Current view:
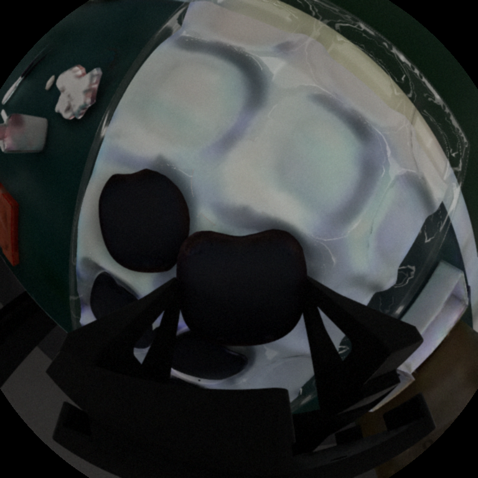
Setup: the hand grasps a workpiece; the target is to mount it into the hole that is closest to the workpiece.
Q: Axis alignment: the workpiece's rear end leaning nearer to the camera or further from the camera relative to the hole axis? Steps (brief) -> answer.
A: Leading end at [240, 290]
10 mm back along its center line: [240, 297]
If it were straight, that would be at [240, 300]
The difference has a component of 2.4 px nearer to the camera
At about 1.51 px/mm, that's 2.4 / 1.51 = 1.6 mm
Its rear end leans asin(1.6 / 10) = 9° that way, so its leading end points further from the camera
Answer: Nearer
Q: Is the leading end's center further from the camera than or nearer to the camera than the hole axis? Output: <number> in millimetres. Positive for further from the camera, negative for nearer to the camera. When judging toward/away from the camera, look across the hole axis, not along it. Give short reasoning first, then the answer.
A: Leading end at [240, 290], hole at [262, 289]
Gap along the axis ≈ 21.1 mm
Pushed straight in, it lands at [240, 274]
Its miss has a component of 17.1 px nearer to the camera
Scale that way ≈ 1.23 px/mm
Offset = 17.1 / 1.23 = 13.9 mm
Answer: -13.9
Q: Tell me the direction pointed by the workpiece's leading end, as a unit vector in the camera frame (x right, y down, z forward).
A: [0.02, -0.14, 0.99]
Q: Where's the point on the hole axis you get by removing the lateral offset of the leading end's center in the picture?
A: [265, 306]
